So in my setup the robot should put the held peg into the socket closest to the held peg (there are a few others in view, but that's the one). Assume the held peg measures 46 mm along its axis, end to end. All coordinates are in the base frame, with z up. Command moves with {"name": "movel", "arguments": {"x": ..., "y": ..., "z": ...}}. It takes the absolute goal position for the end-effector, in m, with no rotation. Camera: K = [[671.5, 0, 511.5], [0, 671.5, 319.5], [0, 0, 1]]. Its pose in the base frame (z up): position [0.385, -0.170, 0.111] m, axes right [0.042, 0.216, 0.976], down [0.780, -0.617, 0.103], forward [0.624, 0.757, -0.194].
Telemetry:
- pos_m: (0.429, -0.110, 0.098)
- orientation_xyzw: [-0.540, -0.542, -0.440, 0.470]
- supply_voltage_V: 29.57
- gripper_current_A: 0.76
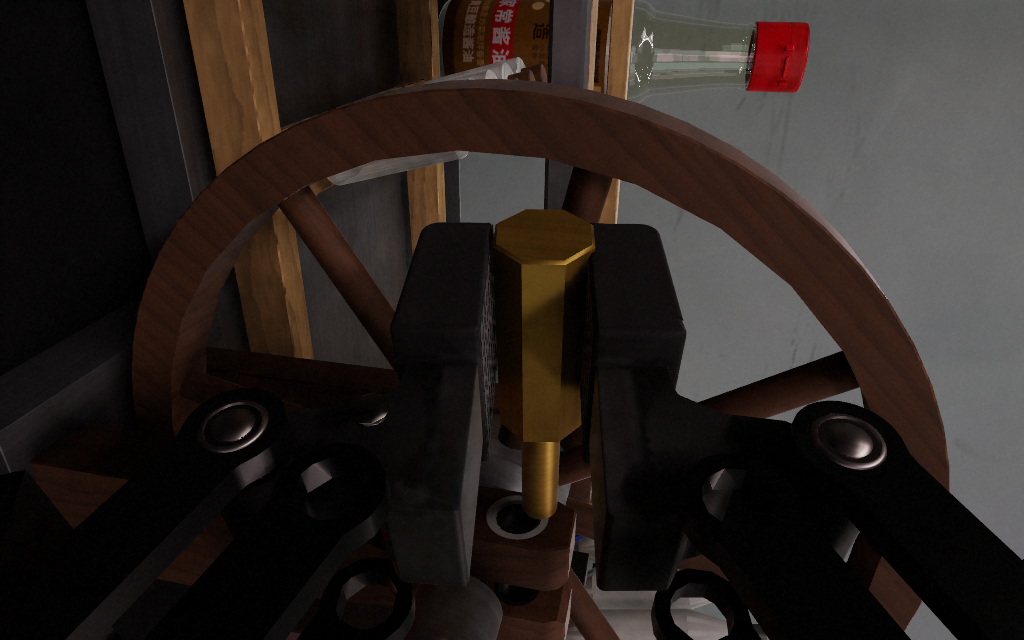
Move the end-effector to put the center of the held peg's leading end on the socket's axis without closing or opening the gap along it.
{"name": "movel", "arguments": {"x": 0.429, "y": -0.110, "z": 0.095}}

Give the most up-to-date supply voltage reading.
29.57 V

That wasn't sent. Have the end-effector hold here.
{"name": "movel", "arguments": {"x": 0.429, "y": -0.110, "z": 0.098}}
